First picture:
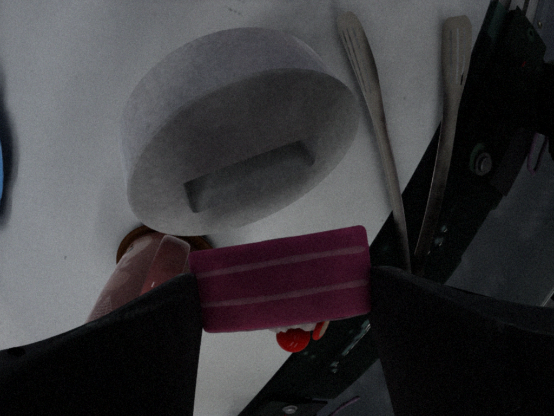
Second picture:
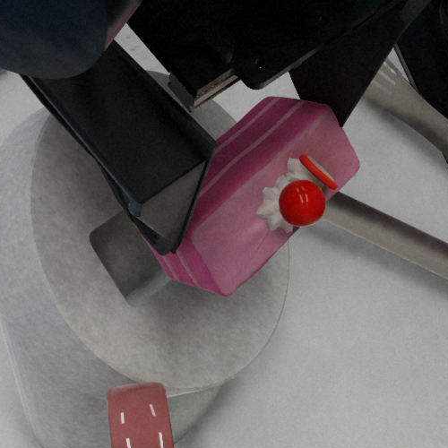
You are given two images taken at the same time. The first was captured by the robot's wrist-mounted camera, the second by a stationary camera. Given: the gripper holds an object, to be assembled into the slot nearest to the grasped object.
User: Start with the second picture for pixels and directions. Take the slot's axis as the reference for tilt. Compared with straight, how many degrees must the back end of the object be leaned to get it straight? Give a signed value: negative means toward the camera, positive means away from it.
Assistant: +13°

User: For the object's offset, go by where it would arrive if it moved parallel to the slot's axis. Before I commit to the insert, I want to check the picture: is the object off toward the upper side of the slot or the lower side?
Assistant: It's off toward the upper side in the picture.

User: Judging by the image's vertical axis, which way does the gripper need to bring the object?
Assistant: Down

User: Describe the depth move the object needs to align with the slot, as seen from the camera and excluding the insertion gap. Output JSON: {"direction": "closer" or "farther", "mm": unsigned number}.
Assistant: {"direction": "farther", "mm": 5.3}

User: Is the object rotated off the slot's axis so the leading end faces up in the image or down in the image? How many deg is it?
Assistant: 18° up

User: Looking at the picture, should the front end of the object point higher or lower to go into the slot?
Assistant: lower

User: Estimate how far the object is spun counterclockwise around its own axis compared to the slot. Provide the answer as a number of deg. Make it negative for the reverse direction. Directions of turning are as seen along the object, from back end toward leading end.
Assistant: 10
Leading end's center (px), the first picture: (279, 238)
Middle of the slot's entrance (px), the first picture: (253, 174)
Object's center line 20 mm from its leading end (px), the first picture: (286, 287)
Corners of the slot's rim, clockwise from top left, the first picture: (175, 186), (321, 130), (313, 166), (194, 215)
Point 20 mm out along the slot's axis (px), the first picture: (270, 209)
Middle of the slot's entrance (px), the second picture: (171, 226)
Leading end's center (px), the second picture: (220, 184)
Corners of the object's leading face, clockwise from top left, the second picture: (125, 215), (267, 88), (302, 154), (168, 280)
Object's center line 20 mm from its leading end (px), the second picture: (256, 190)
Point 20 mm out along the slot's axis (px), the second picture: (207, 212)
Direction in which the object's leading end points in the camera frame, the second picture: [-0.57, -0.17, 0.80]
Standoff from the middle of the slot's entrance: 36.5 mm
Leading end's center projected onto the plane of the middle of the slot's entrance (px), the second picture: (153, 212)
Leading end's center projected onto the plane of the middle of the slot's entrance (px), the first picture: (245, 168)

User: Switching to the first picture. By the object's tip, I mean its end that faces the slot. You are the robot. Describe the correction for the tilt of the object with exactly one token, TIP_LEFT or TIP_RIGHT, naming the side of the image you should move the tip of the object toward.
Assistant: TIP_LEFT
